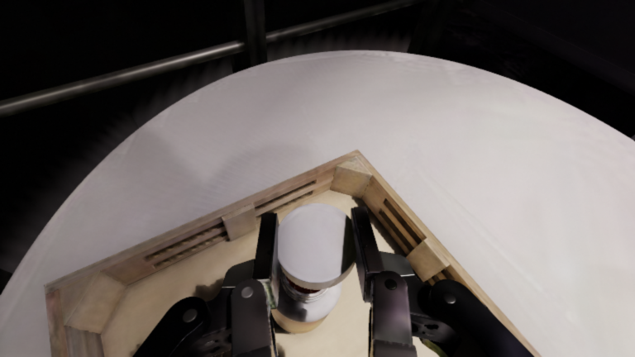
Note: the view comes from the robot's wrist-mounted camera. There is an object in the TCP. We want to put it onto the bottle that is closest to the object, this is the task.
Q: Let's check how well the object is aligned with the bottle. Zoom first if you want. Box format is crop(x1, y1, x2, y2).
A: crop(230, 130, 430, 330)
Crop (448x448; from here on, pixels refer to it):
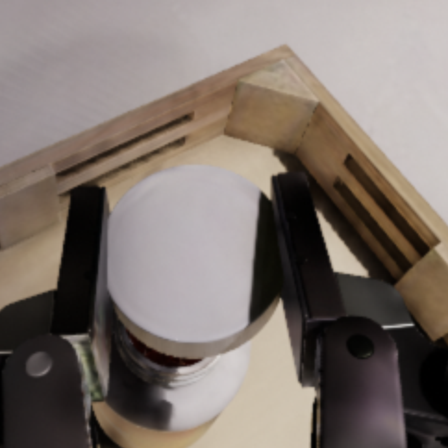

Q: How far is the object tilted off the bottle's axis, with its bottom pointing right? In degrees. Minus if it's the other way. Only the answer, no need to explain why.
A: 8

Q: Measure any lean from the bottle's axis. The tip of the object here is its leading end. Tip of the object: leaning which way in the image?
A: Right

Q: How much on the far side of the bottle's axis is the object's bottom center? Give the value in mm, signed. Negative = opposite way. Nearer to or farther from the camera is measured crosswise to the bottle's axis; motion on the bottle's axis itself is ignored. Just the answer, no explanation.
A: -6

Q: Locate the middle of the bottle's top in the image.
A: x=175, y=313

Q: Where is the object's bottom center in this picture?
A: x=195, y=265

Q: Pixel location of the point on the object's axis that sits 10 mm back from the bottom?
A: x=193, y=247

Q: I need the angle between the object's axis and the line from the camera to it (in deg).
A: 21°

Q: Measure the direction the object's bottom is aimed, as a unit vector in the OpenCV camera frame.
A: [0.03, 0.58, 0.81]

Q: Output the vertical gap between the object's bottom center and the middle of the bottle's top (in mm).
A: 55 mm

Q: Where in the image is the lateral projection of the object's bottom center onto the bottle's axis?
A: x=195, y=237

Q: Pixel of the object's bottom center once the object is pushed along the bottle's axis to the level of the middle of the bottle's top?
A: x=174, y=335
